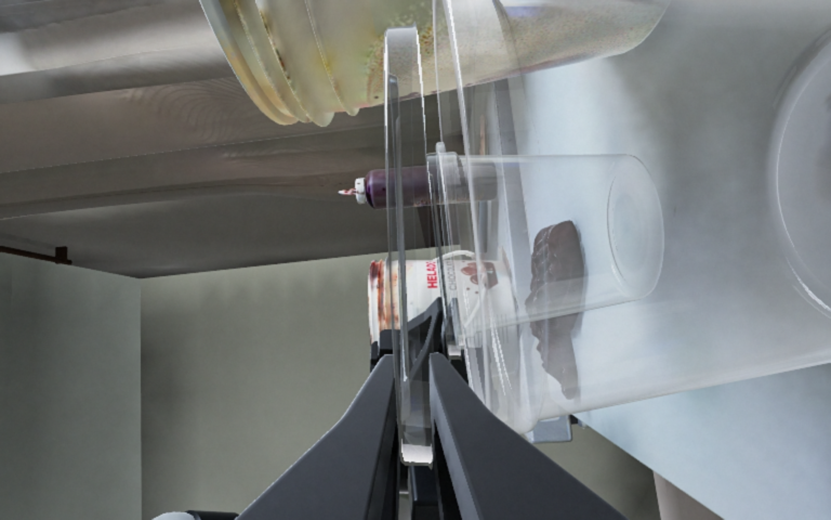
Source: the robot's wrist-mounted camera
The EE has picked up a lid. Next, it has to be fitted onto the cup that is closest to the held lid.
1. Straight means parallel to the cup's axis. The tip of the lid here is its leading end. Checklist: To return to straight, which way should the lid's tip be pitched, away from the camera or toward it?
The tip should be pitched 3.5° toward the camera.

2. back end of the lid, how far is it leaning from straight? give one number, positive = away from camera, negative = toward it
-3.5°
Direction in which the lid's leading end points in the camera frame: [1.00, -0.04, 0.02]

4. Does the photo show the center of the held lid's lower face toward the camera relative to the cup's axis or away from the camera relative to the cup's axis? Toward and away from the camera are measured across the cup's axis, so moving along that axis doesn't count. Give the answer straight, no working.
Away
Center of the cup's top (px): [456, 222]

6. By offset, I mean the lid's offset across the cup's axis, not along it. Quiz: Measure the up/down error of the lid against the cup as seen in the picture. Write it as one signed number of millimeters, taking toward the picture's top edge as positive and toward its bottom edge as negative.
-6.2 mm
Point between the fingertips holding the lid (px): [413, 374]
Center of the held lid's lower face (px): [420, 248]
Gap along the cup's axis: 10.9 mm
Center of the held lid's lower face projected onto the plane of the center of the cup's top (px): [455, 244]
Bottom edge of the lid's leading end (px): [427, 448]

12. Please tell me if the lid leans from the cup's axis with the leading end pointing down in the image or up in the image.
Down

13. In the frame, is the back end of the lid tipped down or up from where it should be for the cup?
up
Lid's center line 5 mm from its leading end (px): [403, 248]
